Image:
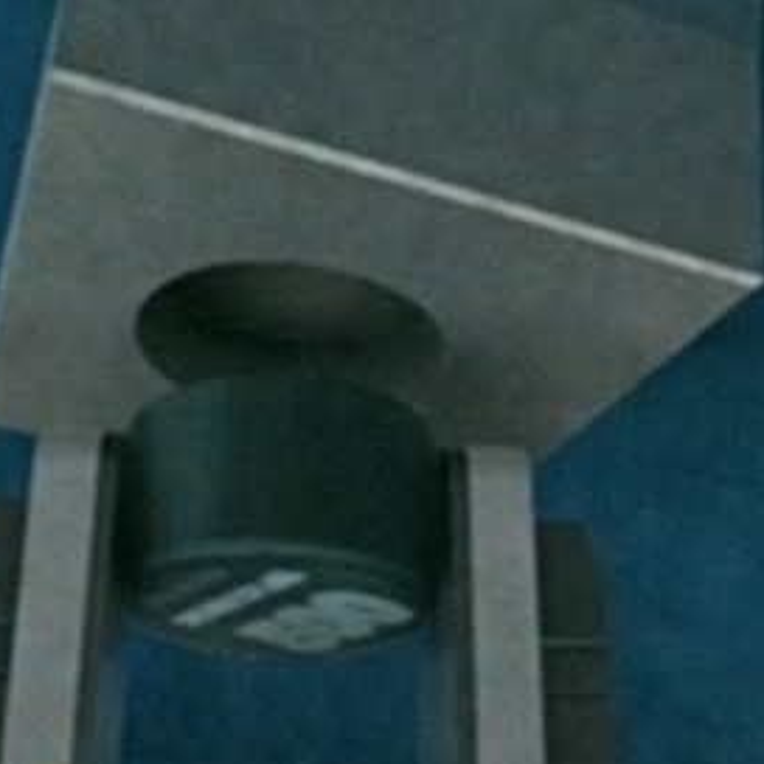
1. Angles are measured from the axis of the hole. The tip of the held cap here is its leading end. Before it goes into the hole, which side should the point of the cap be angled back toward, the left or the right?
It should be angled back toward the right.
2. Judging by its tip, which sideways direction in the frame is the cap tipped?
Left
